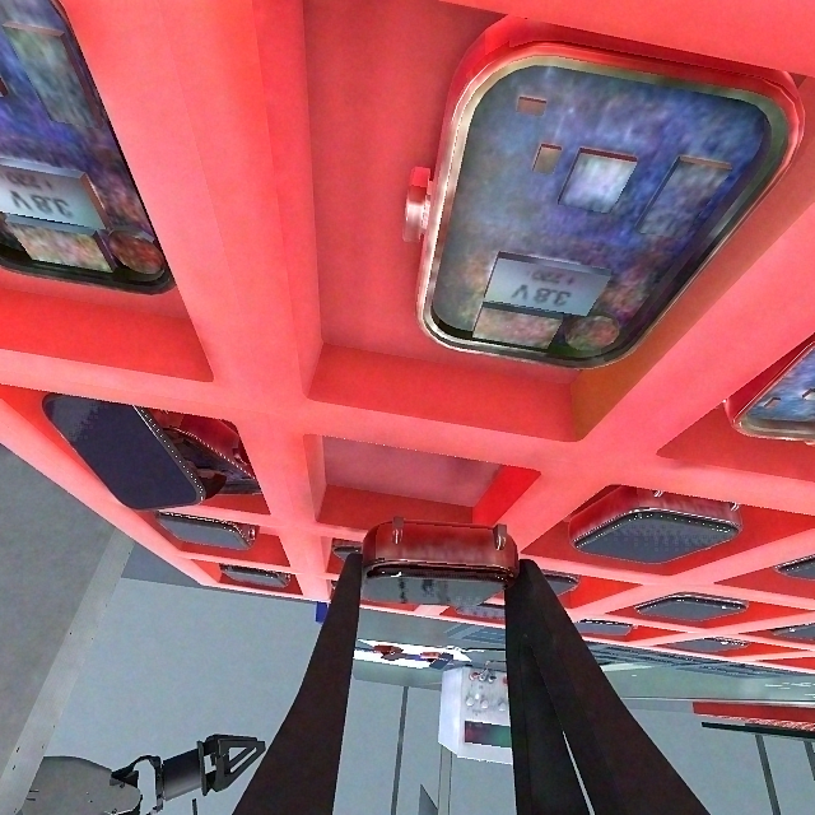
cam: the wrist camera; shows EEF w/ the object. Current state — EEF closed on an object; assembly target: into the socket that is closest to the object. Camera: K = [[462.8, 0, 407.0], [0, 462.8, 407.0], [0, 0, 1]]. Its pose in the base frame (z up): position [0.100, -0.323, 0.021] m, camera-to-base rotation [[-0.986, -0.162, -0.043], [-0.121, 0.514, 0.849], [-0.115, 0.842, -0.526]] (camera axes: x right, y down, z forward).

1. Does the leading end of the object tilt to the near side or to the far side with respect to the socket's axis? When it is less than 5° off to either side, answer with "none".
none
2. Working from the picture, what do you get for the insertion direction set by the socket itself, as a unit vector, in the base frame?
[0.00, 0.00, -1.00]
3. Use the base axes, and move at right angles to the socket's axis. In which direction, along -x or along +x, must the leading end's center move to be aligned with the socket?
+x
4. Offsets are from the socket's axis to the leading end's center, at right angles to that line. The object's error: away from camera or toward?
Toward the camera.
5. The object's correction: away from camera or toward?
Away from the camera.
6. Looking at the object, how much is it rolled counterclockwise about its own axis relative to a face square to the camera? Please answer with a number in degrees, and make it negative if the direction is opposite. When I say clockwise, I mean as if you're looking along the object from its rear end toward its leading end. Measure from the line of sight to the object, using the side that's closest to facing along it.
-10
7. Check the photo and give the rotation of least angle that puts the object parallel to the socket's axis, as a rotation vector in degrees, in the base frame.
[-1, 5, 0]
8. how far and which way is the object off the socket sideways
7 mm right
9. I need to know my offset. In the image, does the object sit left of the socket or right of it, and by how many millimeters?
Right of it, 7 mm
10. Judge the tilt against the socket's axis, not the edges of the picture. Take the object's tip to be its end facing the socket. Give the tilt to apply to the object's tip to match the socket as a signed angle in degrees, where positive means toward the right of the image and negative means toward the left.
+5°
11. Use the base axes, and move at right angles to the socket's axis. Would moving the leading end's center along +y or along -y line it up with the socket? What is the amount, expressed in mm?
+y, 6 mm
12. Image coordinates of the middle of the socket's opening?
(406, 503)
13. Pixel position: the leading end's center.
(430, 540)
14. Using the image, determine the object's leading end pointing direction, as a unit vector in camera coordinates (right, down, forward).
[0.03, -0.84, 0.54]
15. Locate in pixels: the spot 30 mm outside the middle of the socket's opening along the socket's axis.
(392, 617)
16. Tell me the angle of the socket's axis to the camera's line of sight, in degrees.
70°
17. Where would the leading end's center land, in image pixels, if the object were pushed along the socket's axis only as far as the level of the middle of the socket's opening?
(434, 499)
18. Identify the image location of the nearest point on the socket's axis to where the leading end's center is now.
(401, 543)
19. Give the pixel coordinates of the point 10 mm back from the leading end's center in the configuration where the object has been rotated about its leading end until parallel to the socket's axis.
(426, 580)
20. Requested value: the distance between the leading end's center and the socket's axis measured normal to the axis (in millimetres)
9 mm
